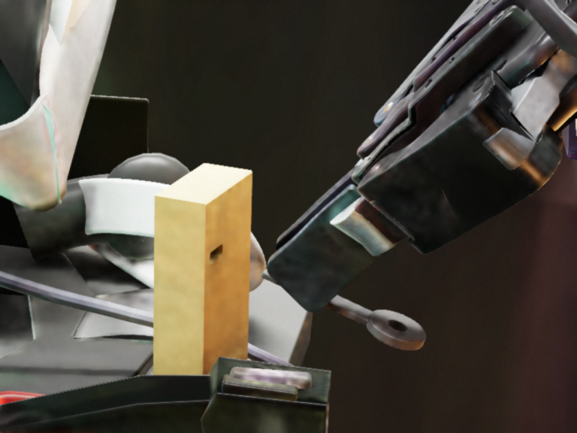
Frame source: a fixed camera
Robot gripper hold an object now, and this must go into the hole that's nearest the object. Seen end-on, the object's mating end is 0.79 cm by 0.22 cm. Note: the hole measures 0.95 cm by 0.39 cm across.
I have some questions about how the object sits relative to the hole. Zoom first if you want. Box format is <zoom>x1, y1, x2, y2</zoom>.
<zoom>140, 170, 350, 380</zoom>
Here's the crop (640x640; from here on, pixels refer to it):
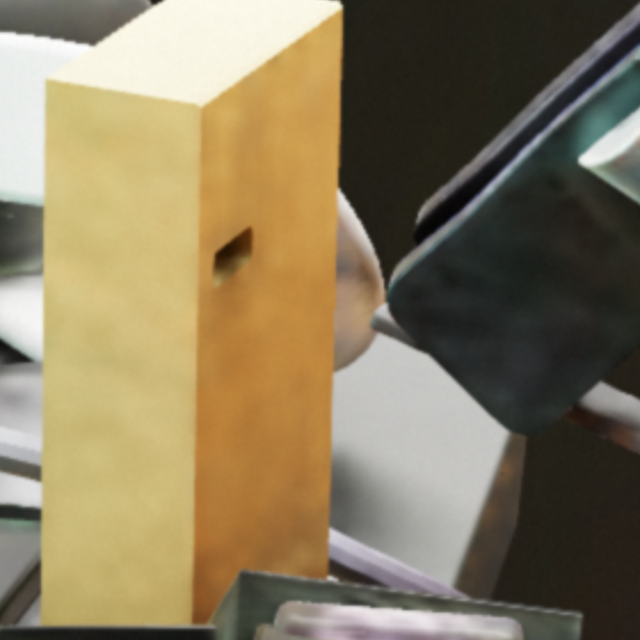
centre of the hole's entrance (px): [233, 256]
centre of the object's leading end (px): [383, 307]
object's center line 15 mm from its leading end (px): [518, 370]
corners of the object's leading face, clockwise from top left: [372, 309], [401, 285], [394, 305], [366, 329]
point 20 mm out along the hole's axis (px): [418, 289]
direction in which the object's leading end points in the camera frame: [-0.89, -0.40, 0.22]
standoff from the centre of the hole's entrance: 15.6 mm
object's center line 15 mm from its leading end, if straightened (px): [524, 332]
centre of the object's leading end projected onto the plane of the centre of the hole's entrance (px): [240, 281]
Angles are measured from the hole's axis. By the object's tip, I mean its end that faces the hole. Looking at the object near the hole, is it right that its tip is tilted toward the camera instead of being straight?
Yes
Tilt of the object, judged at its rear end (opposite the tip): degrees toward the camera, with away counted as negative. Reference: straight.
-8°
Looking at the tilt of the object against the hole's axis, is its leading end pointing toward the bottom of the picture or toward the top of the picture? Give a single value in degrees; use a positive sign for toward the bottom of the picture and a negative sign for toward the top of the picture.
-15
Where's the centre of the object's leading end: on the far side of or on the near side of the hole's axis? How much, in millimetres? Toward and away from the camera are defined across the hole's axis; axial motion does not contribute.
3.1 mm to the far side
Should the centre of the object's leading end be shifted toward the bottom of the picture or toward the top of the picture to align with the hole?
up
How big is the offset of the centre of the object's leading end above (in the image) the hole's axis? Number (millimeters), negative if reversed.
-2.3
